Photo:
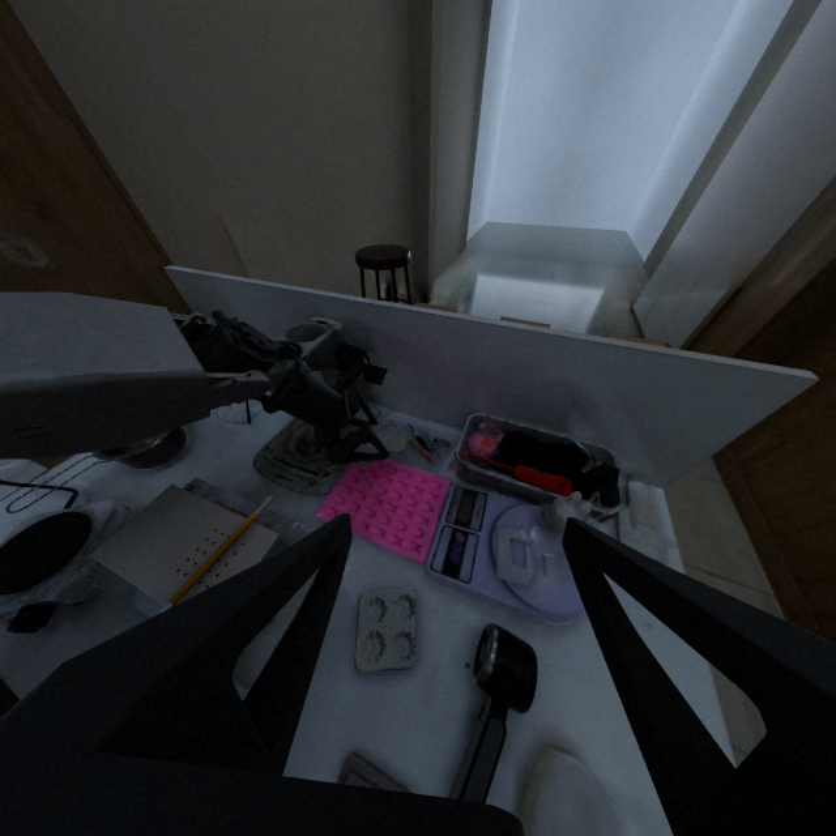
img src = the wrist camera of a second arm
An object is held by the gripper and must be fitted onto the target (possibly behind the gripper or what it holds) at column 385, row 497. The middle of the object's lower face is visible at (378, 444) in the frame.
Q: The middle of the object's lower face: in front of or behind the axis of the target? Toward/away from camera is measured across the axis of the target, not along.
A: behind
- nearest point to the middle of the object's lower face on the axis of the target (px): (380, 473)
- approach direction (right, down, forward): [0.01, 0.68, 0.74]

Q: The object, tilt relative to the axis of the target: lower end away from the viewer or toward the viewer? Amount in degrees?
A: 9° toward
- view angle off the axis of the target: 26°
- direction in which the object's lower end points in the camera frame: [0.07, 0.77, 0.63]
